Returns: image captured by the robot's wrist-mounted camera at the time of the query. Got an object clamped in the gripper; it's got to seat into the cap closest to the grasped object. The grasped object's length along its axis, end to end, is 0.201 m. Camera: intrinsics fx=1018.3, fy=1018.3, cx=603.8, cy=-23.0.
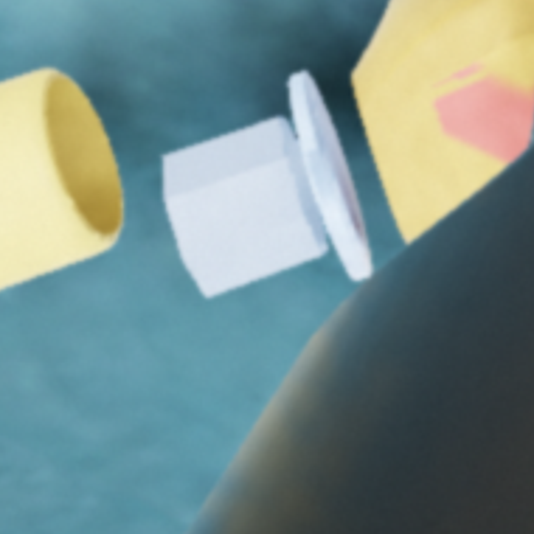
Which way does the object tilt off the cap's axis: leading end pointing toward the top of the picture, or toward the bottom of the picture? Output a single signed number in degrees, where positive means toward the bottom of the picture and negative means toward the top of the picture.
-1

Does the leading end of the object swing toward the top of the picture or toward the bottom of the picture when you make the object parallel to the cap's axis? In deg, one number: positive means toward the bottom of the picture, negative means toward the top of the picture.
1

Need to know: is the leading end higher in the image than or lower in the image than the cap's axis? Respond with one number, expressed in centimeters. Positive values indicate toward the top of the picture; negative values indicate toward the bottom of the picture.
-1.53
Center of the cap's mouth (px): (85, 155)
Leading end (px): (191, 224)
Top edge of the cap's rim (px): (59, 76)
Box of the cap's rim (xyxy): [45, 77, 121, 235]
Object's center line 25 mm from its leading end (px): (349, 168)
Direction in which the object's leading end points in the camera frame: [-0.93, 0.31, -0.21]
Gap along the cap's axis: 1.08 cm
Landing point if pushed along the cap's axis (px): (119, 250)
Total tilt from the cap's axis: 1°
